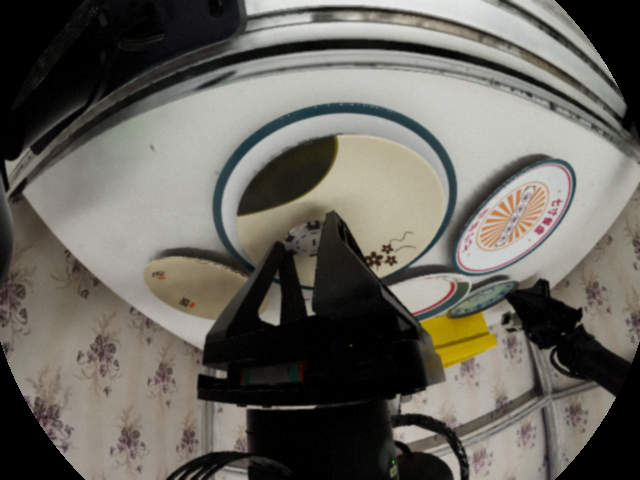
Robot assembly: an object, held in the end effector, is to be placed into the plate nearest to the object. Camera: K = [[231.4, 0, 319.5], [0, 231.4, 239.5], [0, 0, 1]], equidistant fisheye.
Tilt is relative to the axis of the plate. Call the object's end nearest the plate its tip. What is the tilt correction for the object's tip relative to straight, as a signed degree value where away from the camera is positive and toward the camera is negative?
+9°

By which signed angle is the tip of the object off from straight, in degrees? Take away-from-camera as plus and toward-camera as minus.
-9°

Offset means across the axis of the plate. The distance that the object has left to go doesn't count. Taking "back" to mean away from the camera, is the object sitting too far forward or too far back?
too far forward

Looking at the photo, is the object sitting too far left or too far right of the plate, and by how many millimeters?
Too far left, 22 mm

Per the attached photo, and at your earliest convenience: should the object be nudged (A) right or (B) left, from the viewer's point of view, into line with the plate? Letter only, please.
A

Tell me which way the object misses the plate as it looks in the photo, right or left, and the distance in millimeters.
Left, 22 millimeters

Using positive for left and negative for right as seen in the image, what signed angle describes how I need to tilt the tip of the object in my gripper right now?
-6°

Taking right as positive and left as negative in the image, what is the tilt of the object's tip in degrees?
-6°
